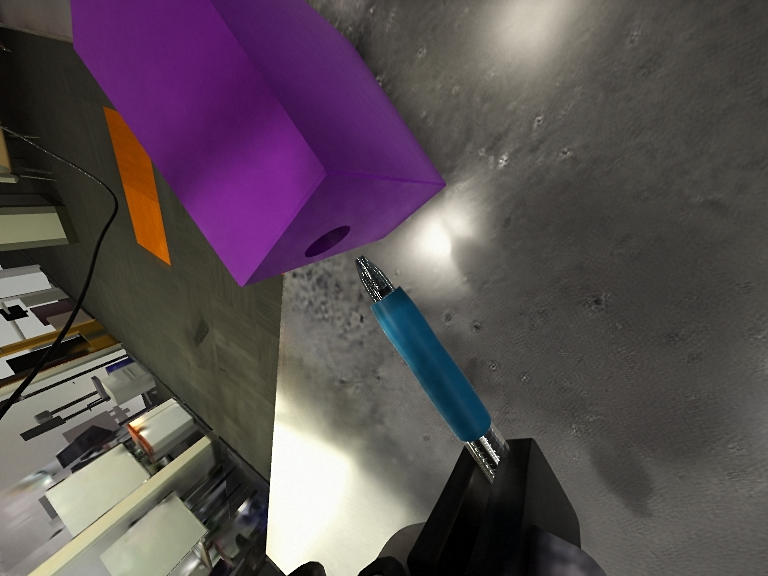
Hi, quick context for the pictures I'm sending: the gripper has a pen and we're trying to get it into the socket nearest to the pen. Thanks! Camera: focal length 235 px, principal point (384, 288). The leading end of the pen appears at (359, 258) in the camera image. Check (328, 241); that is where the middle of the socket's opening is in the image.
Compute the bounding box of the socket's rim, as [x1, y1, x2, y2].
[304, 225, 350, 257]
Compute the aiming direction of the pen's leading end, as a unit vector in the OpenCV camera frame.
[-0.56, -0.83, -0.01]
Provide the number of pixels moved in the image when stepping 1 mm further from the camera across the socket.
1.1
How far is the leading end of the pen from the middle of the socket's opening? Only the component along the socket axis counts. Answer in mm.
7.5 mm
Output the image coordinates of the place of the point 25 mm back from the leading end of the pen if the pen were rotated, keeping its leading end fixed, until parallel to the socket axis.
(411, 335)
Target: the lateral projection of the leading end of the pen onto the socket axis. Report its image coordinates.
(344, 266)
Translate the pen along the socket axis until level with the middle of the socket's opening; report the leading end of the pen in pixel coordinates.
(343, 234)
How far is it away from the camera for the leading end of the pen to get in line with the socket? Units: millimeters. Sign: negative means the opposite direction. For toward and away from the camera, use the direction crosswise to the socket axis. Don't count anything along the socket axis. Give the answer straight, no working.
-2.1
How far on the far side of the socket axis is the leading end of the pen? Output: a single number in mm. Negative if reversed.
2.1
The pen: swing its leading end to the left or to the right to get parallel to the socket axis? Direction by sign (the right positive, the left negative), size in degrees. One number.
0
